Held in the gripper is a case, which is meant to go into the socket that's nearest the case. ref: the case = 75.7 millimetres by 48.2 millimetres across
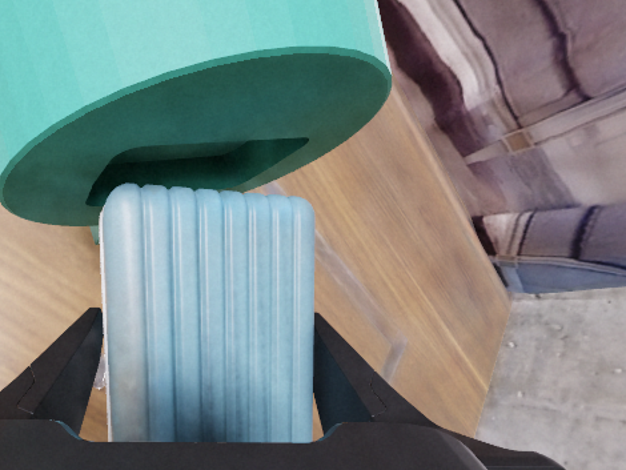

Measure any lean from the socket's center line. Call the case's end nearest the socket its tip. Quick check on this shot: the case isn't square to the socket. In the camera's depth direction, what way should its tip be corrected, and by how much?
Toward the camera, 2.4°
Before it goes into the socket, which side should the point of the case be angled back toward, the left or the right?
It should be angled back toward the left.
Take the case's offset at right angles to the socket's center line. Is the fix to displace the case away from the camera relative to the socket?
Yes
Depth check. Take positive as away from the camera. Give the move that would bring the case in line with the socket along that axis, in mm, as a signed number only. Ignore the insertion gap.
+3
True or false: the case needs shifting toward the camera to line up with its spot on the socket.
False
